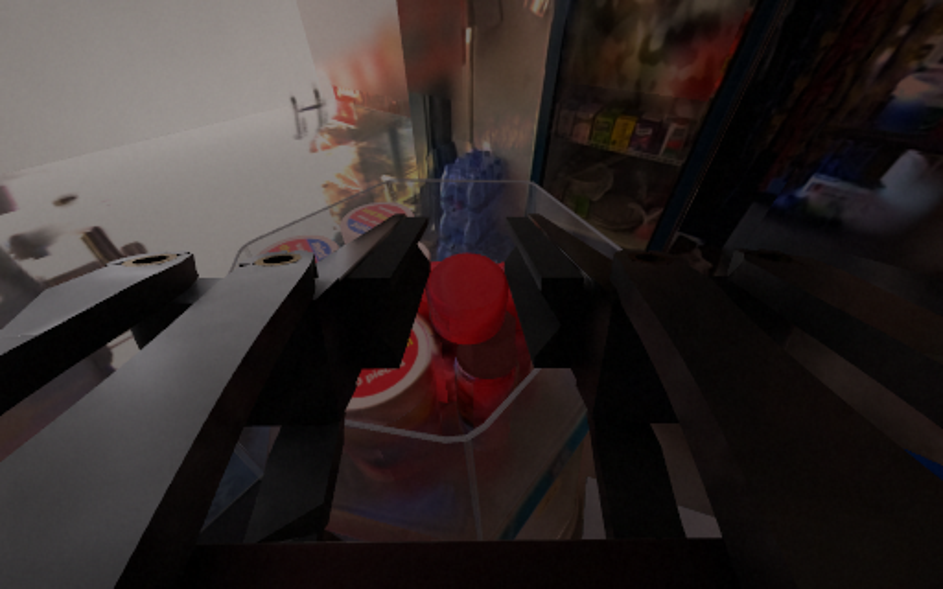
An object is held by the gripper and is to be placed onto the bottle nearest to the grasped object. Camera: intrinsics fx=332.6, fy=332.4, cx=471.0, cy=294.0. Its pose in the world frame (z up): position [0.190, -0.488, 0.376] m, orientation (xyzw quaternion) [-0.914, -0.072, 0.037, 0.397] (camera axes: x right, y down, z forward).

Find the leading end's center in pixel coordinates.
[467, 312]

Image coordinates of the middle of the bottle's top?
[487, 324]

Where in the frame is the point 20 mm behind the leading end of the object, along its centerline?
[467, 278]

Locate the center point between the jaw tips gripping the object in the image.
[467, 244]

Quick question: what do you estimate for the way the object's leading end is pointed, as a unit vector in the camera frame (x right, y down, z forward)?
[-0.01, 0.61, 0.79]

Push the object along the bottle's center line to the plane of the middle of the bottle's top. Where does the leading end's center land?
[467, 322]

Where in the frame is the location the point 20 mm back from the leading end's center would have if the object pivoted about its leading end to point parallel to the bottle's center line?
[466, 271]

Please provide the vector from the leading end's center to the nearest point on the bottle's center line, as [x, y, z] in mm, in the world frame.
[8.0, -0.2, 0.0]

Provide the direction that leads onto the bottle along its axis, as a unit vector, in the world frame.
[0.00, 0.00, -1.00]

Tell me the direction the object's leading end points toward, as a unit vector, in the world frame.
[-0.04, 0.15, -0.99]

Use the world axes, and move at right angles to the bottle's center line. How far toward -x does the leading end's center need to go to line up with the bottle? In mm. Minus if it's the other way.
-8

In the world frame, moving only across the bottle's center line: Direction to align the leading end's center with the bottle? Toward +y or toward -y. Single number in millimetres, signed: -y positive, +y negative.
0

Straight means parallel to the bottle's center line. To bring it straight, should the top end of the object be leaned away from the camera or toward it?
Lean it 9.1 degrees away from the camera.

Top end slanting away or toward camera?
toward

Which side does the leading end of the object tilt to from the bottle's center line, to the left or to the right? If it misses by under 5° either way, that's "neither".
neither

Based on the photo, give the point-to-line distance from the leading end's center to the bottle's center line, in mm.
8 mm
